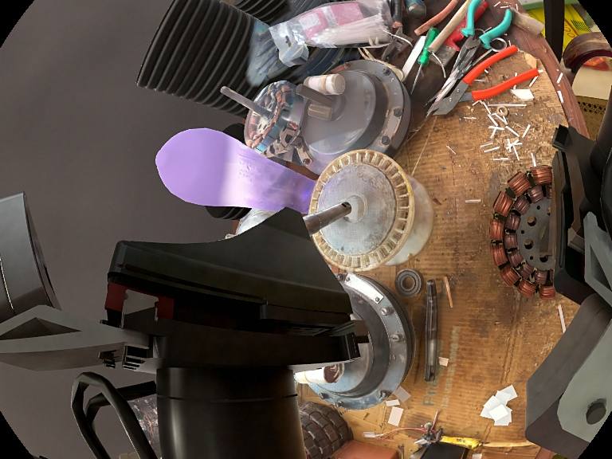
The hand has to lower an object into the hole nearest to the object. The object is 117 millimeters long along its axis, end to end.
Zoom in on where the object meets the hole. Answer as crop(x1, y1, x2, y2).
crop(290, 160, 390, 260)
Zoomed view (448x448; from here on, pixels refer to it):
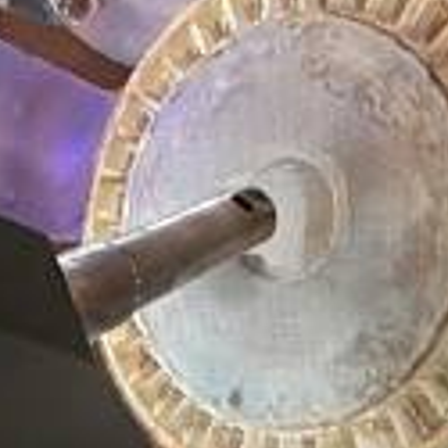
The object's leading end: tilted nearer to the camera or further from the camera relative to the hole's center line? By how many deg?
further, 17°
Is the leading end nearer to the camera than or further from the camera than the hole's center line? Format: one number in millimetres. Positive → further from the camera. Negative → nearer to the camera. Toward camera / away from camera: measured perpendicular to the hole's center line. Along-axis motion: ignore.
6.9
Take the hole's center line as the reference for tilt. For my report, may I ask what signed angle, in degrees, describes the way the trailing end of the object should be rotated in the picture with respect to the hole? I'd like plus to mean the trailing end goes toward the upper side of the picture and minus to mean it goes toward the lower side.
+15°
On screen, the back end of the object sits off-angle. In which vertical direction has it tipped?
Down
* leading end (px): (249, 216)
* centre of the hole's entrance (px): (283, 218)
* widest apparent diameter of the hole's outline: 121 px
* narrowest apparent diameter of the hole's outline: 99 px
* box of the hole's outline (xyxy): [235, 158, 335, 278]
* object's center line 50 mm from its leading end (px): (149, 262)
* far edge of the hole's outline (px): (236, 206)
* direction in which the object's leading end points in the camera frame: [0.51, -0.25, 0.82]
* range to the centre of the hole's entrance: 25.1 cm
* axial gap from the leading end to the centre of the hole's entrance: 3.6 mm
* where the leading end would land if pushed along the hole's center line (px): (258, 218)
